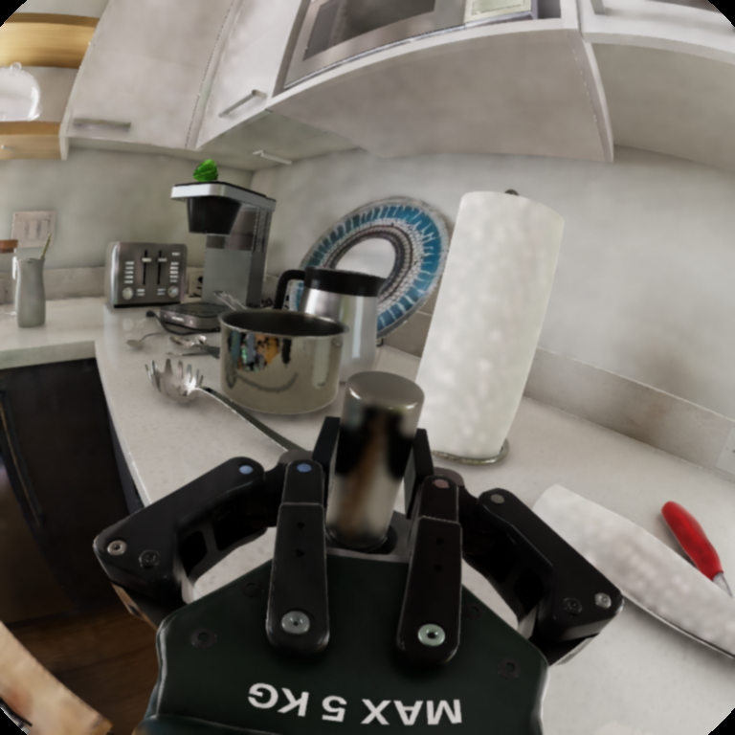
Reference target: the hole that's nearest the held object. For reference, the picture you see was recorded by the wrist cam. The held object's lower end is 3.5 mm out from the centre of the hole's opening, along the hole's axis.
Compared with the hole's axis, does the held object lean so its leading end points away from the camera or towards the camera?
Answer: away
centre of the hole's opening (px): (365, 535)
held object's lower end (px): (355, 528)
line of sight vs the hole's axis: 46°
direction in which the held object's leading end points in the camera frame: [-0.16, 0.92, 0.36]
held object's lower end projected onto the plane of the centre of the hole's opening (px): (354, 533)
